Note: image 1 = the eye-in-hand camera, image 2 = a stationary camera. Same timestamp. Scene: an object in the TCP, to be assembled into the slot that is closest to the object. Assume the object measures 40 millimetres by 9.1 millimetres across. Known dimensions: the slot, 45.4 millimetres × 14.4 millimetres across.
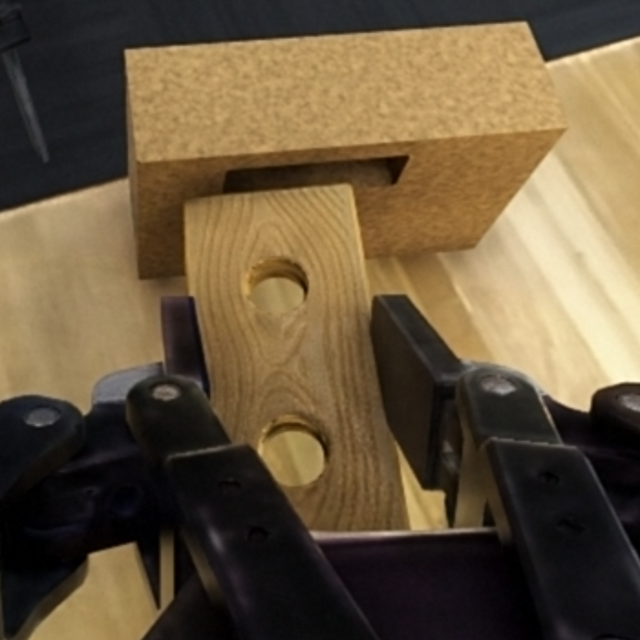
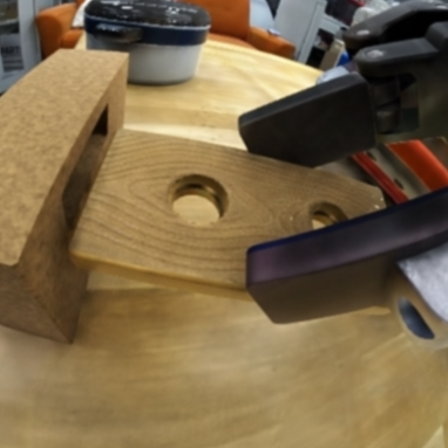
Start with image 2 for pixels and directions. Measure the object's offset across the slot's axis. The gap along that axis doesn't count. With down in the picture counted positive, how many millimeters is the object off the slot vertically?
8 mm
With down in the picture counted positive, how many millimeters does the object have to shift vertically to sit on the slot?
-8 mm
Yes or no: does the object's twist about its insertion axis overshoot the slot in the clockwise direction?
No
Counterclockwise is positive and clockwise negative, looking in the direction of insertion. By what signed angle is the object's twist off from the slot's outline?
+9°
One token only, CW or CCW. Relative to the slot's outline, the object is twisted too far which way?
CCW
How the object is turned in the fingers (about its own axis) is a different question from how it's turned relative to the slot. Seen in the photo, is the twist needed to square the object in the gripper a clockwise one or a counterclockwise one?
It's a clockwise twist.
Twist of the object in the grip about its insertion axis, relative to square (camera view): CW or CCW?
CCW
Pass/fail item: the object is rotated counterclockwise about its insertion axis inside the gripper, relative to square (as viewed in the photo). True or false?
True
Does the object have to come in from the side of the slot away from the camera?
No
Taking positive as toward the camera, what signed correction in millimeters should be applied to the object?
-10 mm
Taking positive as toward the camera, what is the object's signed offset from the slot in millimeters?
+10 mm
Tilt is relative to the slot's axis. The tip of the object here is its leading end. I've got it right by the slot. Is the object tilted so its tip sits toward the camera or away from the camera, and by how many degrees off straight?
Tip away from the camera, 7°
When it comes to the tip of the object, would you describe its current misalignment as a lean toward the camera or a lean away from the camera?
Away
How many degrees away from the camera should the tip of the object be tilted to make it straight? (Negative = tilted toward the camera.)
-7°
